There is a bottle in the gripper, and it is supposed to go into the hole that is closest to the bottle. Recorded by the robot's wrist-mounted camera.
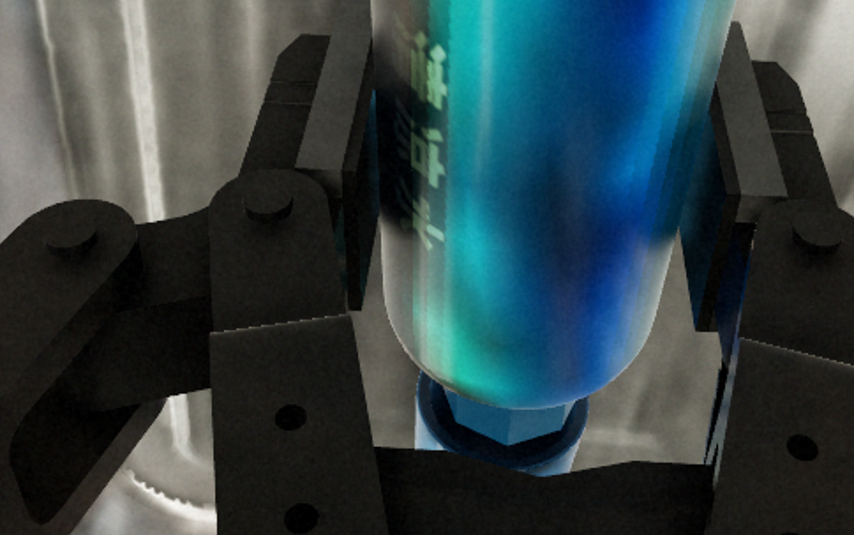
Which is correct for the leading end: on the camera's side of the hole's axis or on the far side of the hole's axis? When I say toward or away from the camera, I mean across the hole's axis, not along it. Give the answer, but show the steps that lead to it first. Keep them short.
Leading end at (510, 379), hole at (503, 394)
Gap along the axis ≈ 6.3 mm
Pushed straight in, it lands at (506, 403)
Its miss has a component of 7.9 px towards the camera
Scale that way ≈ 4.95 px/mm
Offset = 7.9 / 4.95 = 1.6 mm
Answer: camera's side
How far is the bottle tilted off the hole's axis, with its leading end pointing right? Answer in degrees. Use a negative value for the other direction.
+2
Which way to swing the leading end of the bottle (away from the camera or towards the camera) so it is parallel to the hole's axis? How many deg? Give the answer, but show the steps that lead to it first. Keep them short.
Leading end at (510, 379)
50 mm back along its center line: (531, 176)
If it were straight, that would be at (553, 148)
The difference has a component of 29.5 px towards the camera
At about 4.98 px/mm, that's 29.5 / 4.98 = 5.9 mm
Its tail end leans asin(5.9 / 50) = 7° that way, so its leading end points away from the camera
Answer: towards, 7°
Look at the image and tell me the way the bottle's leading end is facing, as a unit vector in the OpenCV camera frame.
[-0.05, 0.70, 0.72]
